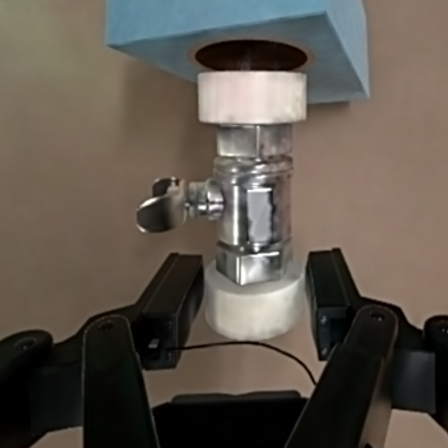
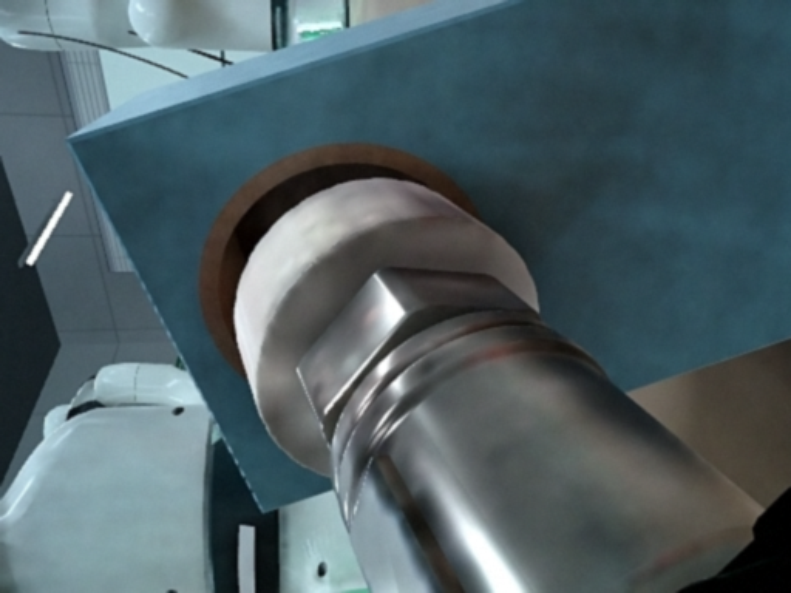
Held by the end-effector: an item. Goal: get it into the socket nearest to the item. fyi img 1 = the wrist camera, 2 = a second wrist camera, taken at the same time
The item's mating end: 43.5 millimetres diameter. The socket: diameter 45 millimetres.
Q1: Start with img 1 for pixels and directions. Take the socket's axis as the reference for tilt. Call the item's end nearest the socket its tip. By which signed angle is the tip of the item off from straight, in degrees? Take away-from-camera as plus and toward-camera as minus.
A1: -12°

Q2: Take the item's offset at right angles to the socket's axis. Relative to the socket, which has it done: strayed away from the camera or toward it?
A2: away

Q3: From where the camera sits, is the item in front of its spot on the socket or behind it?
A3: behind
